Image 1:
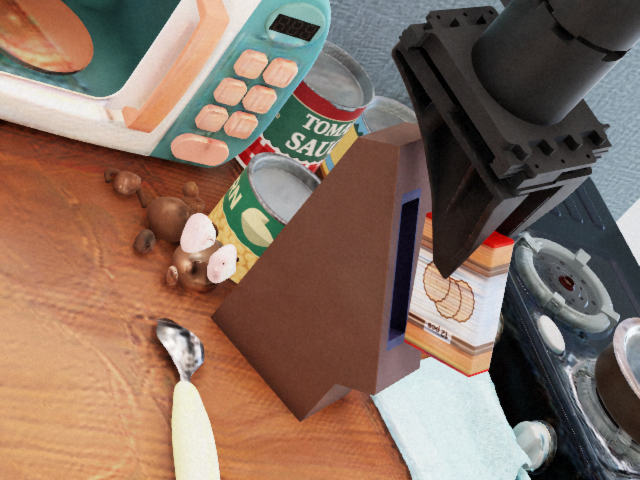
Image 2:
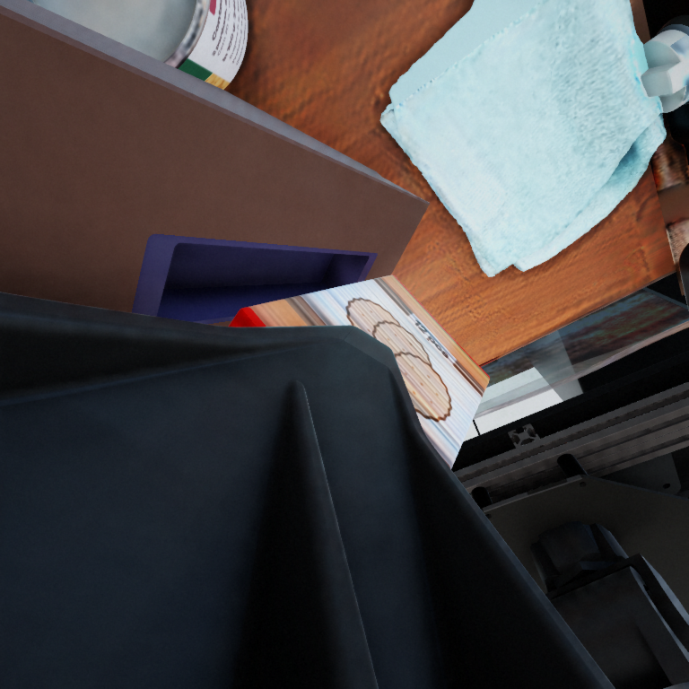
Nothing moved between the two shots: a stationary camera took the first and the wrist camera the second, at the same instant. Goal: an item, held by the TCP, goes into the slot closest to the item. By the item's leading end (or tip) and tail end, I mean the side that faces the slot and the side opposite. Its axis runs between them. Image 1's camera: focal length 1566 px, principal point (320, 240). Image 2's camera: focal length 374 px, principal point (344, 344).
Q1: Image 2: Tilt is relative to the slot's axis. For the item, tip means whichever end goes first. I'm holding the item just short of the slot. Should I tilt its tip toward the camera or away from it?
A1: Away from the camera.
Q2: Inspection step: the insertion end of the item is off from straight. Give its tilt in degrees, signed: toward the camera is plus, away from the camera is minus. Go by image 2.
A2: 11°
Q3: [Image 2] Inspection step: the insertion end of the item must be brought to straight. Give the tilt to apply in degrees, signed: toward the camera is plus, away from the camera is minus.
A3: -11°
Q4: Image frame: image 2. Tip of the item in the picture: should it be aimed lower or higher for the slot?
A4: lower
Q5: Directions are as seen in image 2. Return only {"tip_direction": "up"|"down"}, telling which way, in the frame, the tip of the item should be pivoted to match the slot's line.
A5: {"tip_direction": "down"}
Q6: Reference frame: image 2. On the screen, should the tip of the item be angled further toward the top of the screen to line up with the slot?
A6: No
